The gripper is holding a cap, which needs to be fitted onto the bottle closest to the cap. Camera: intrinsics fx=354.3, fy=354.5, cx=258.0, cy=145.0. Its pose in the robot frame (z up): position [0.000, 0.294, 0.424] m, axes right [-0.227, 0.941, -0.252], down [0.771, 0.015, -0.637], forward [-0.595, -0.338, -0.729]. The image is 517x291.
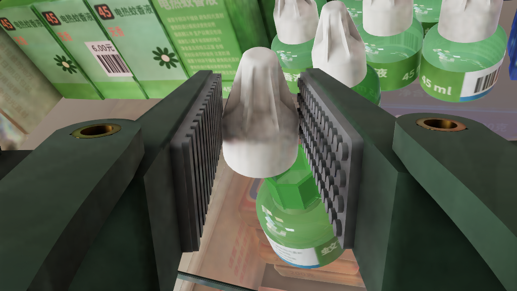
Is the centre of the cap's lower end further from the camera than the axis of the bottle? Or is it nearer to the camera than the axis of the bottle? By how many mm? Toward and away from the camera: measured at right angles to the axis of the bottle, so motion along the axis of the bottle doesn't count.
further, 2.0 mm

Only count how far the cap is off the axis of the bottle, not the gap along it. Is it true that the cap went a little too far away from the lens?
Yes

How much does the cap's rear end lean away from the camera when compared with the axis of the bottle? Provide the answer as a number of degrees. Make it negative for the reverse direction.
+1

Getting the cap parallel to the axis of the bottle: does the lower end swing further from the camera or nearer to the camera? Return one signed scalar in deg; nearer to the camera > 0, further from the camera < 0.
-1

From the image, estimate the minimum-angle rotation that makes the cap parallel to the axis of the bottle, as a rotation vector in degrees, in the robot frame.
[12, 8, 0]
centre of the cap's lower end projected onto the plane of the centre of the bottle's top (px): (267, 168)
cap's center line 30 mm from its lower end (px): (259, 80)
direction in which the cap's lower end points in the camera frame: [0.01, 0.72, 0.70]

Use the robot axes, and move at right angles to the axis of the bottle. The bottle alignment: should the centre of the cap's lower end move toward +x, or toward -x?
-x
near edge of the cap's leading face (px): (269, 177)

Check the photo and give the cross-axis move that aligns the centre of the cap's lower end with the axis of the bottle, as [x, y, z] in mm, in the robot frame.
[-2.0, 8.3, 0.0]

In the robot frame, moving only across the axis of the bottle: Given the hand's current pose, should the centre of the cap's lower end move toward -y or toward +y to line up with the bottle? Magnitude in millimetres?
+y, 8.3 mm

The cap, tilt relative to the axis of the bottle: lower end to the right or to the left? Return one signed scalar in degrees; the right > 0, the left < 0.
-15

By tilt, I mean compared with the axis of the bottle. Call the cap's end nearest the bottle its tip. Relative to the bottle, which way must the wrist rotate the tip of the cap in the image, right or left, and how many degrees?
Right, 15 degrees
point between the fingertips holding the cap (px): (259, 105)
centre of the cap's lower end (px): (260, 150)
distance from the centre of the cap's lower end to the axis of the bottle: 8.5 mm
